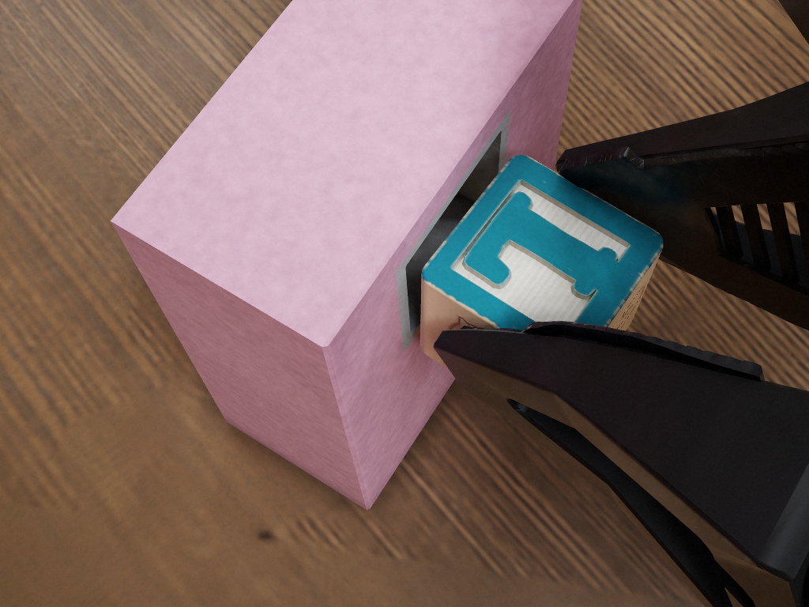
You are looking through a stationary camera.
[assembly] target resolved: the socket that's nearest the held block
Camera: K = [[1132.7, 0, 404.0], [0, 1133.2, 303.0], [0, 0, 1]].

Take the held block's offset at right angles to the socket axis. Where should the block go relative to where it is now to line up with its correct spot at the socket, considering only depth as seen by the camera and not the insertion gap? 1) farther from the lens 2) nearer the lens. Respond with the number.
1

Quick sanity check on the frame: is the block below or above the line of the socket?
Below

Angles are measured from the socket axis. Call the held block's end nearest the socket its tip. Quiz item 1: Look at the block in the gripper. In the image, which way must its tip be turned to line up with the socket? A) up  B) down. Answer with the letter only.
B
